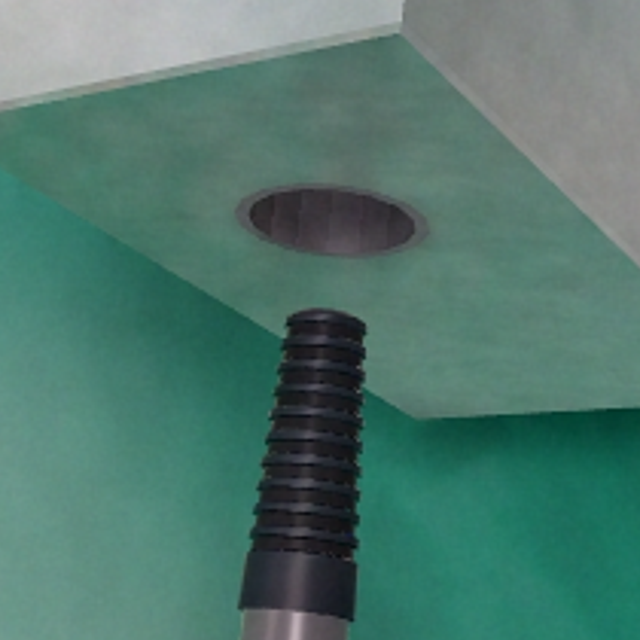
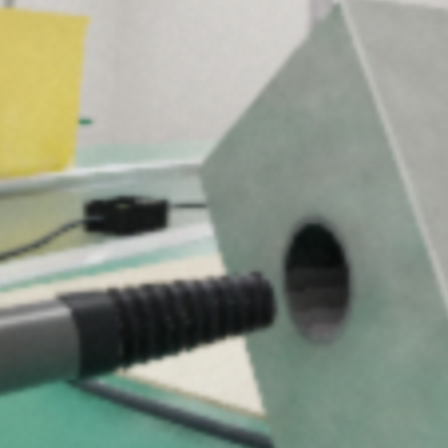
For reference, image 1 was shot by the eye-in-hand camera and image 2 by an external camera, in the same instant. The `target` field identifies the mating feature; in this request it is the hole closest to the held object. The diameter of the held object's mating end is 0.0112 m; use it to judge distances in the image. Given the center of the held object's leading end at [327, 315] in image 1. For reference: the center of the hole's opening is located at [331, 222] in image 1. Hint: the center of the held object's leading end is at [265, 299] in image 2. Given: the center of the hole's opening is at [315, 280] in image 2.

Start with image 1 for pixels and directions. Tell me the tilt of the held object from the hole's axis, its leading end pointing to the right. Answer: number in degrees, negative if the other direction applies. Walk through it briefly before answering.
Leading end at [327, 315]
20 mm back along its center line: [307, 507]
If it were straight, that would be at [306, 504]
The difference has a component of 0.8 px to the right
At about 9.95 px/mm, that's 0.8 / 9.95 = 0.1 mm
Its tail end leans asin(0.1 / 20) = 0° that way
Answer: 0

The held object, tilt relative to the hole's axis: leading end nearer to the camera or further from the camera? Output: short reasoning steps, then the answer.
If it were straight, the held object would be seen about 71° from end-on
It's seen about 76° from end-on
Its tail end leans 76 - 71 = 5° further from the camera, so its leading end points nearer to the camera
Answer: Nearer

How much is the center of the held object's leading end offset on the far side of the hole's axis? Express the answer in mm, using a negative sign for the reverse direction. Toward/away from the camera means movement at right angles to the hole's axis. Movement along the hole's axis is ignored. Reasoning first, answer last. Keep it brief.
Image 1: leading end at [327, 315], hole at [331, 222]
Image 2: leading end at [265, 299], hole at [315, 280]
Let g be the gap along the axis, d the offset away from image 1's camera, and s the offset to the right in image 1
s ≈ 0.5 mm
In image 1 it looks 9.4 mm out along the axis: 0.93 g + 0.37 d = 9.4
In image 2 it looks 2.0 mm across the axis (down is positive): 0.98 d + 0.2 s = 2.0
Solving: g = 9.3 mm, d = 1.9 mm
Answer: 1.9
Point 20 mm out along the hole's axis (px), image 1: [311, 409]
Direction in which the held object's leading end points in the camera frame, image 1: [0.11, -0.98, 0.14]
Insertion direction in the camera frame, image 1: [0.12, -0.97, 0.22]
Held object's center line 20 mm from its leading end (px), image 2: [140, 323]
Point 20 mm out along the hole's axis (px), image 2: [198, 291]
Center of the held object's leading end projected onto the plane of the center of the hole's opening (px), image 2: [317, 293]
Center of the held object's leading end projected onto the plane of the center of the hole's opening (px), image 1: [336, 230]

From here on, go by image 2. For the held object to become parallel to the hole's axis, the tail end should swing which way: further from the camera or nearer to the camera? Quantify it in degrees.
Nearer, 1°
